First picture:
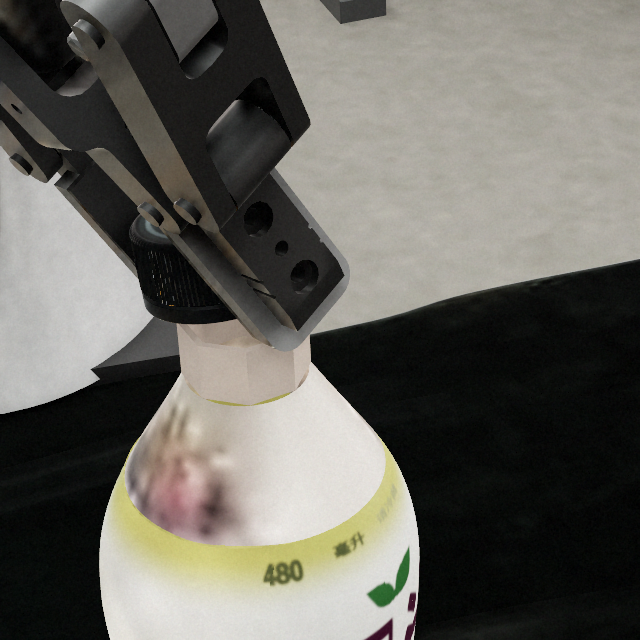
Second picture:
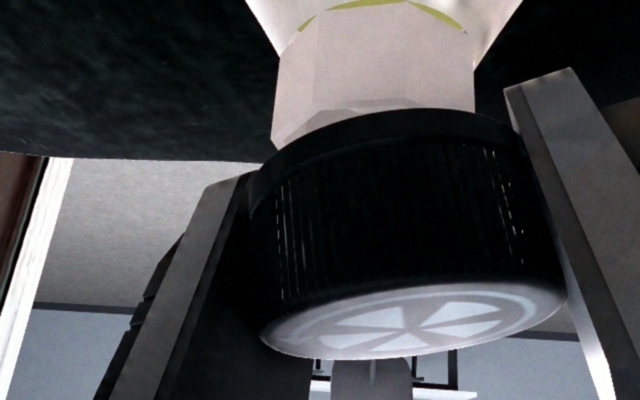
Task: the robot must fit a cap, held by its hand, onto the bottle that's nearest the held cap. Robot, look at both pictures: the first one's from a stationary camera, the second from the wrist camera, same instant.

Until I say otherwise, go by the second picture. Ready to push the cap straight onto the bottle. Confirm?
Not yet. Swing the cap's tail end 9.6 degrees left and 4.5 degrees away from the camera, pivoting on its leading end. Shift the cap 1.6 mm left and 2.8 mm away from the camera. Then guide it straight on.
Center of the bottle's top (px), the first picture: (242, 315)
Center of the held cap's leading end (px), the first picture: (224, 287)
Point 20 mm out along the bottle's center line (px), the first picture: (235, 228)
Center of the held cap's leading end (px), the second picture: (387, 190)
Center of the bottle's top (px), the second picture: (374, 153)
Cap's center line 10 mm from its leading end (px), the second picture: (400, 272)
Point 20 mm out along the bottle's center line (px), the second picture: (367, 313)
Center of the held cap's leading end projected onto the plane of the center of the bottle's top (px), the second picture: (388, 142)
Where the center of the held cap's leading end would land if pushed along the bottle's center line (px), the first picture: (226, 314)
